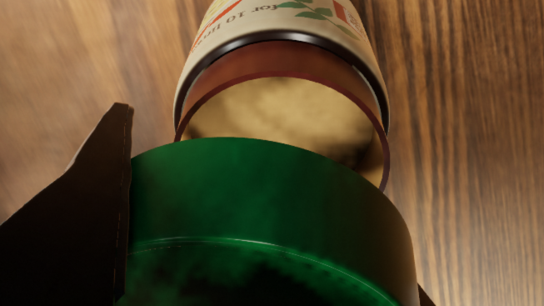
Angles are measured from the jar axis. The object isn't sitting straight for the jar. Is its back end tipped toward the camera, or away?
Away

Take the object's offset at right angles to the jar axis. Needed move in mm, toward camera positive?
-5 mm

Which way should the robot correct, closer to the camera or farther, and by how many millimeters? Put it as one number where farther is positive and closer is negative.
+5 mm

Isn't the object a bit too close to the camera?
Yes

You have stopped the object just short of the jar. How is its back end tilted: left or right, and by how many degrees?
Left, 3°

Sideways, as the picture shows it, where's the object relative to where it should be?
Too far left

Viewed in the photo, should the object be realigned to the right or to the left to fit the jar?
Right
